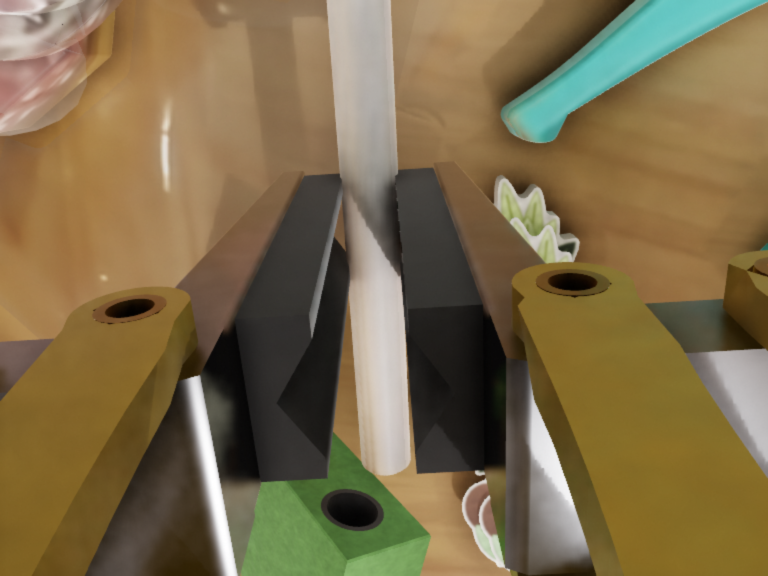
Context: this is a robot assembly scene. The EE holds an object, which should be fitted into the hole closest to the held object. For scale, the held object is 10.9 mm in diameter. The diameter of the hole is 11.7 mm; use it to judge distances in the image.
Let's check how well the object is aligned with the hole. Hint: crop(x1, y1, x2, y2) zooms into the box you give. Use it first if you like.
crop(220, 226, 570, 576)
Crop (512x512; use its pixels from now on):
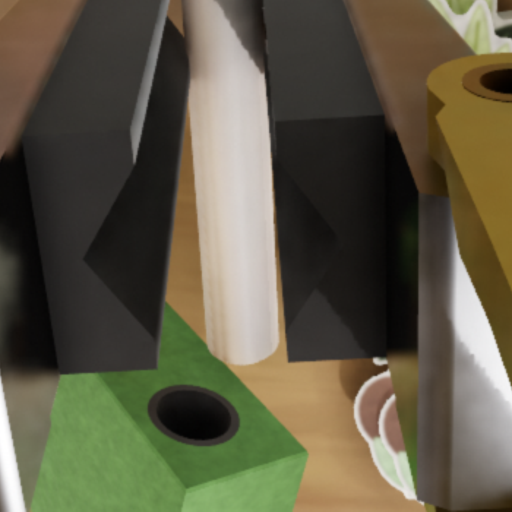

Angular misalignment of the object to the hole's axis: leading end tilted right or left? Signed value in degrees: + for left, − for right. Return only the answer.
-14

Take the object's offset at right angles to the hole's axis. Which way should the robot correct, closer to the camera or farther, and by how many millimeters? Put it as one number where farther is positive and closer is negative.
-3.8 mm

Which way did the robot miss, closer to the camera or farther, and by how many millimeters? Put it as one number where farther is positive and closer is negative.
+3.8 mm

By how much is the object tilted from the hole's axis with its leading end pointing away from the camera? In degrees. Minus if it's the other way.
+5
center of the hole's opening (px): (193, 414)
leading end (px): (243, 345)
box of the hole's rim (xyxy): [156, 390, 231, 440]
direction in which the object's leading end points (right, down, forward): [0.05, 0.93, 0.36]
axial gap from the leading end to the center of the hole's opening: 11.6 mm
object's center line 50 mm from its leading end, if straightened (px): (319, 37)
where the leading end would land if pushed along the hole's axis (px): (227, 407)
